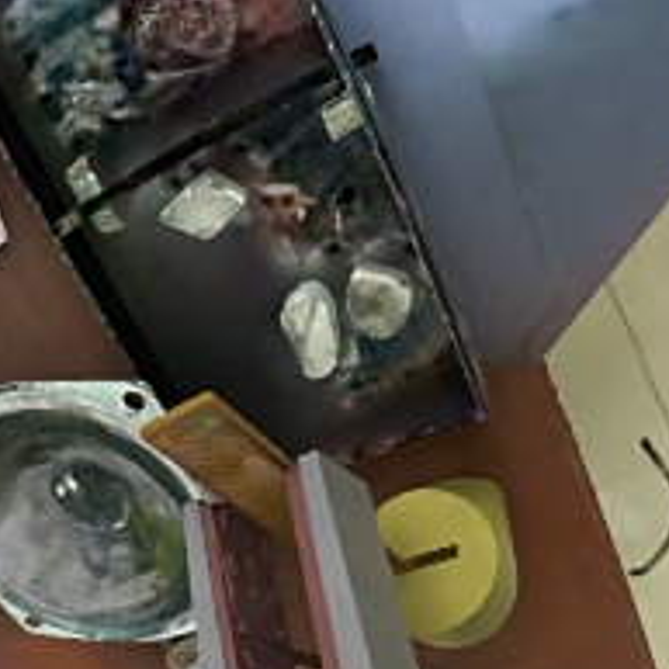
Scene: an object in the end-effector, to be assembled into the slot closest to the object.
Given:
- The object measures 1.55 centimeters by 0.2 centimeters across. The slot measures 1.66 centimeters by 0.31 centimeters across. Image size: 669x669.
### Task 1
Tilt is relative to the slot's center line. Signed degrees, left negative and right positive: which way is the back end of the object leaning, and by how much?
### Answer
-7°

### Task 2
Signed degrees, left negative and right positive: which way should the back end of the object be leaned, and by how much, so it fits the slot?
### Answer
+7°

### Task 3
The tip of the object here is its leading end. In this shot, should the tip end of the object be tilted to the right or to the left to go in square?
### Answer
It should be tilted to the left.

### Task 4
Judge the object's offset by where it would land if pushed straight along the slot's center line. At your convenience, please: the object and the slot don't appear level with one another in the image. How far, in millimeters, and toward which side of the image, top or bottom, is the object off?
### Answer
Toward the bottom, 4 mm

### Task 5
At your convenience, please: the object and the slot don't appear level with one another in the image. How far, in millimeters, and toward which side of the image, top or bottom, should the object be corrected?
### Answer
Toward the top, 4 mm

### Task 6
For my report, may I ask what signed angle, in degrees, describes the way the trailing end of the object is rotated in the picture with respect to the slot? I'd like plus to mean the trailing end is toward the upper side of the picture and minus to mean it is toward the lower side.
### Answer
+10°

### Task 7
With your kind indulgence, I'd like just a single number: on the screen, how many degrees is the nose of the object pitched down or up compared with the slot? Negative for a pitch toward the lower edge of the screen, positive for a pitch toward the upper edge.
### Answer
-10°

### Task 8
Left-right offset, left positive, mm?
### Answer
9 mm

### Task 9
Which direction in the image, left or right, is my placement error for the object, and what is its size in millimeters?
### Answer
Left, 9 mm

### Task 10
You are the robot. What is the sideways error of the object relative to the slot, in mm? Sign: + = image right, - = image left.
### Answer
-9 mm
